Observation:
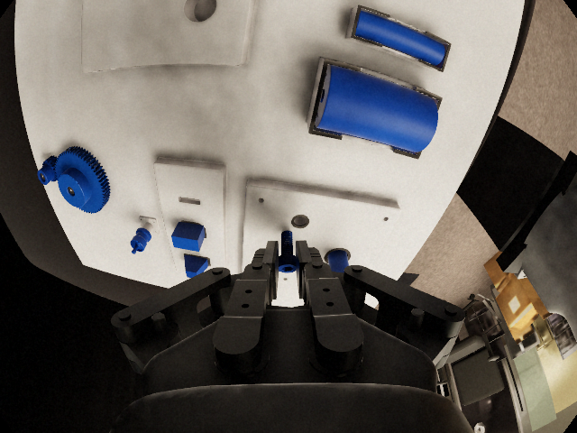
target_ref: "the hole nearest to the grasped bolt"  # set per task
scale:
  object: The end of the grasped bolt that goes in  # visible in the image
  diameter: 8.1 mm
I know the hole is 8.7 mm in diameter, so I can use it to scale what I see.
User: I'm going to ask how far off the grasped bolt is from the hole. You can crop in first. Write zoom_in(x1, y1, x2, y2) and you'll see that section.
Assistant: zoom_in(230, 180, 330, 280)
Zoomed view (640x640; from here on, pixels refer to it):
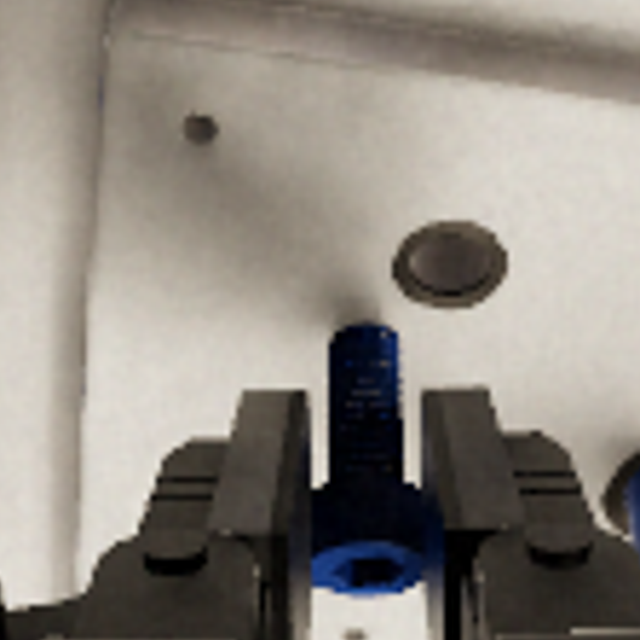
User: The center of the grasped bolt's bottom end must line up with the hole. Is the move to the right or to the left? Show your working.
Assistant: Leading end at [363, 340], hole at [450, 266]
Gap along the axis ≈ 3.3 mm
Pushed straight in, it lands at [364, 320]
Its miss has a component of 86.3 px to the left
Scale that way ≈ 9.01 px/mm
Offset = 86.3 / 9.01 = 9.6 mm
Answer: Right
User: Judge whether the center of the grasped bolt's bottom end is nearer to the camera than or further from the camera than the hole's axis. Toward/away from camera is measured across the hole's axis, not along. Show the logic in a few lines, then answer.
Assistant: Leading end at [363, 340], hole at [450, 266]
Gap along the axis ≈ 3.3 mm
Pushed straight in, it lands at [364, 320]
Its miss has a component of 54.5 px further from the camera
Scale that way ≈ 6.8 px/mm
Offset = 54.5 / 6.8 = 8.0 mm
Answer: Further
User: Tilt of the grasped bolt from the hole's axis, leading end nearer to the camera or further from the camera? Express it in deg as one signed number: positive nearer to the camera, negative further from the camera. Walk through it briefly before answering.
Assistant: If it were straight, the grasped bolt would be seen about 43° from end-on
It's seen about 55° from end-on
Its back end leans 55 - 43 = 12° further from the camera, so its leading end points nearer to the camera
Answer: 12
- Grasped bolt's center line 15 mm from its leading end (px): [366, 457]
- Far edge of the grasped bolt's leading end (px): [364, 361]
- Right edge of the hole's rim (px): [491, 266]
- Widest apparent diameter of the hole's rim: 81 px
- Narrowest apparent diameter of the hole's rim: 62 px
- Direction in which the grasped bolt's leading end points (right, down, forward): [-0.02, -0.78, 0.63]
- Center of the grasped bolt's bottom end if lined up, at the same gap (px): [451, 286]
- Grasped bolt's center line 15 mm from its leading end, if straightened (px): [360, 440]
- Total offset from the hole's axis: 12.5 mm
